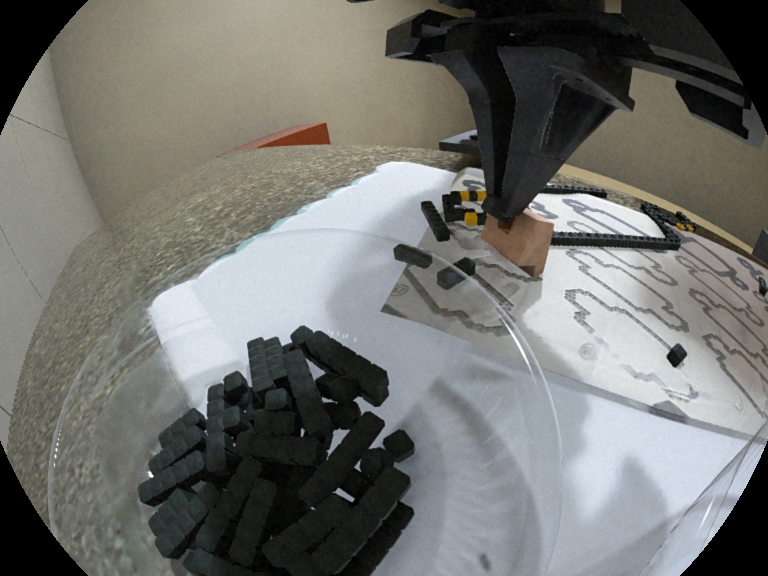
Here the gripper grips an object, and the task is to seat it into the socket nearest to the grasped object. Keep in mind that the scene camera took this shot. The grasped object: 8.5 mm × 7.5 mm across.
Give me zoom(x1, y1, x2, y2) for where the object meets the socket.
zoom(450, 180, 550, 280)
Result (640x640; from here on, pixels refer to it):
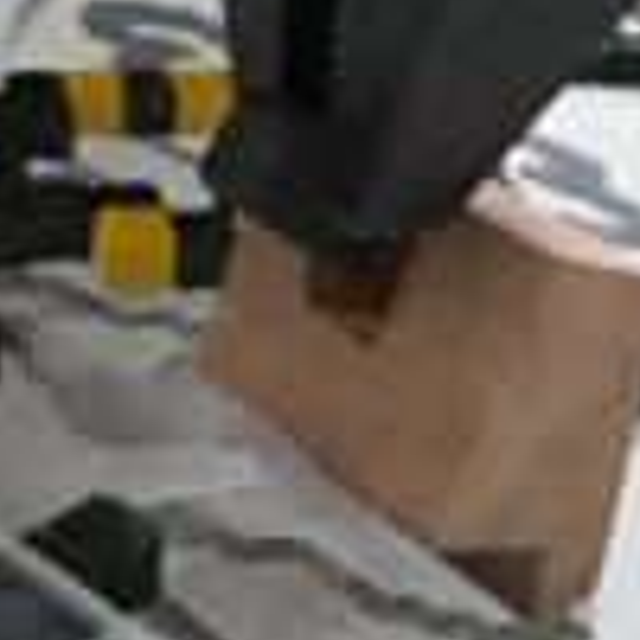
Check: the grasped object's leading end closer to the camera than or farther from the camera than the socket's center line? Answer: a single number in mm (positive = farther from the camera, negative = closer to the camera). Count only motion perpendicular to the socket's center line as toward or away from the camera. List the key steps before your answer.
Leading end at (359, 219), socket at (355, 268)
Gap along the axis ≈ 2.3 mm
Pushed straight in, it lands at (376, 222)
Its miss has a component of 15.7 px closer to the camera
Scale that way ≈ 10.04 px/mm
Offset = 15.7 / 10.04 = 1.6 mm
So: -1.6
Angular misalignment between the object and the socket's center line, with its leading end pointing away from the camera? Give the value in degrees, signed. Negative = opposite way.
1
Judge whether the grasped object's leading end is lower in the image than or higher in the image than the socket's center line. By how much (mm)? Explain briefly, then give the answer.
Leading end at (359, 219), socket at (355, 268)
Gap along the axis ≈ 2.3 mm
Pushed straight in, it lands at (376, 222)
Its miss has a component of 48.2 px up in the image
Scale that way ≈ 12.69 px/mm
Offset = 48.2 / 12.69 = 3.8 mm
So: Higher, 3.8 mm
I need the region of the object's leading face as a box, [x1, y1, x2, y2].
[308, 160, 418, 285]
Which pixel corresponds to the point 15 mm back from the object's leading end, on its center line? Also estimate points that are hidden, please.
(248, 147)
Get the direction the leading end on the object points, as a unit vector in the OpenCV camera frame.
[0.82, 0.16, 0.55]
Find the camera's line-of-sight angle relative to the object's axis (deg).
39°
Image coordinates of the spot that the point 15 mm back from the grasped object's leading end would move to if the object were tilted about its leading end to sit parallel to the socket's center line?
(235, 199)
